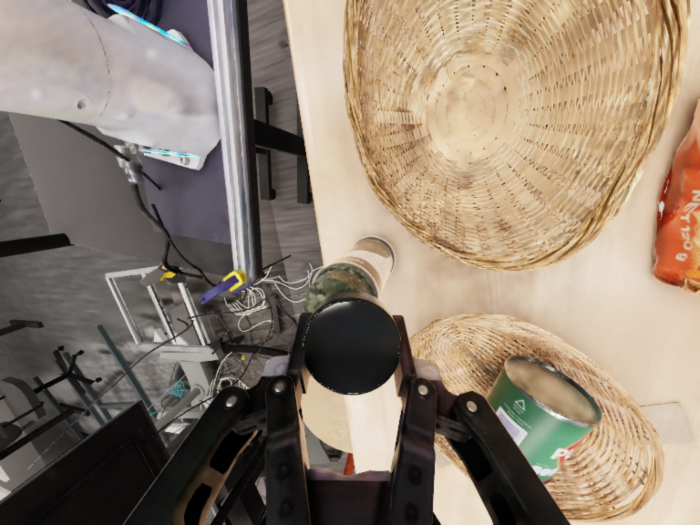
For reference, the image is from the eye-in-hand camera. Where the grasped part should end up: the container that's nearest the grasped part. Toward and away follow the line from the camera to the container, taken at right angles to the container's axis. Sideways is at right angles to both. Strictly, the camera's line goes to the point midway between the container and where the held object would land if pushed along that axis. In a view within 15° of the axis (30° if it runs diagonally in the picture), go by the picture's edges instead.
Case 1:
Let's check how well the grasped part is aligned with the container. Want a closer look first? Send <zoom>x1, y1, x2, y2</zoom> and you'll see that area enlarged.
<zoom>260, 230, 470, 440</zoom>
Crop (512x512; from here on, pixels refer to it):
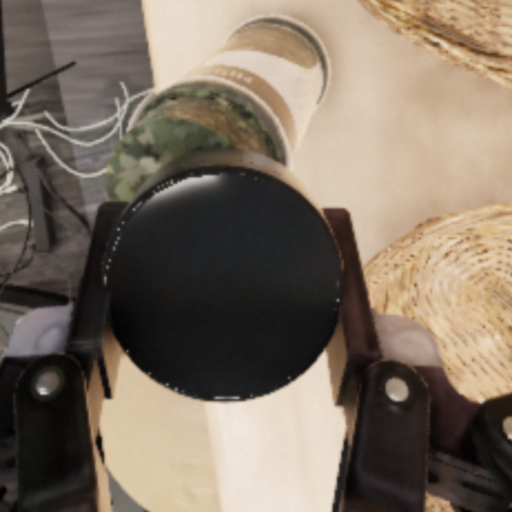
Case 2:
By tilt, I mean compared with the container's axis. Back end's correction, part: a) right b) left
b
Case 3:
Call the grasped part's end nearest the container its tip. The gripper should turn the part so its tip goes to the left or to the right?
So the tip goes to the right.
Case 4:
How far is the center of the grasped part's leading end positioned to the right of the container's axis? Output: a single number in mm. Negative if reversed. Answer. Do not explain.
+16.5
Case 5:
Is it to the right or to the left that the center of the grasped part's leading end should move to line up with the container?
left
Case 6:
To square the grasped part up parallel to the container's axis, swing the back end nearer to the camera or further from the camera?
further
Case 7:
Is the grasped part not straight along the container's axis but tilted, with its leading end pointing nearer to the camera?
no
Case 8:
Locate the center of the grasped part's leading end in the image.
(224, 251)
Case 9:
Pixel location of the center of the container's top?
(179, 195)
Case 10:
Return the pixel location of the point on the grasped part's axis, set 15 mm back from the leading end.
(222, 278)
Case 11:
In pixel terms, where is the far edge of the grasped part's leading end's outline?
(173, 340)
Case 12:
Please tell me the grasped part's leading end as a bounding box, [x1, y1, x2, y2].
[119, 147, 330, 353]
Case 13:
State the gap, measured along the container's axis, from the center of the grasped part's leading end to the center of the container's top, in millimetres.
9.4 mm
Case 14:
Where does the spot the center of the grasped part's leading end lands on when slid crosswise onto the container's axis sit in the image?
(165, 213)
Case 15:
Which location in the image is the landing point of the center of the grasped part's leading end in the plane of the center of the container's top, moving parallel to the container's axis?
(234, 230)
